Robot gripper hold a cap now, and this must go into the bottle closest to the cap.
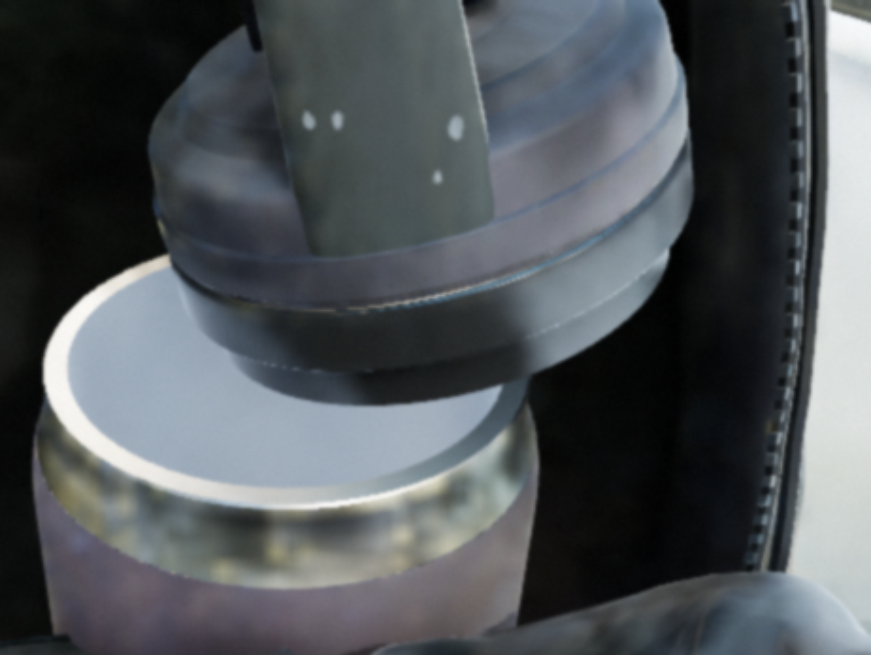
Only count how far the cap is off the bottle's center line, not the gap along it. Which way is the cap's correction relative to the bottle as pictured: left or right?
Left
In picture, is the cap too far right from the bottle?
Yes
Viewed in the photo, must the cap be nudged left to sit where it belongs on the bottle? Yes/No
Yes
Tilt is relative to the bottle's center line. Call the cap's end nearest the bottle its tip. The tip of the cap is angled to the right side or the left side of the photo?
It is angled to the right side.
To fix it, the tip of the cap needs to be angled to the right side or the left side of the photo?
It needs to be angled to the left side.
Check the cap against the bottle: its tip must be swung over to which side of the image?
Left
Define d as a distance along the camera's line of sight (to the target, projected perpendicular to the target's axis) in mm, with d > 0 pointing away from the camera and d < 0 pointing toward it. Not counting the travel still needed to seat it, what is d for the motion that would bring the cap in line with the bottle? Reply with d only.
-4.3
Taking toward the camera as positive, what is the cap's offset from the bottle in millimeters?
-4.3 mm
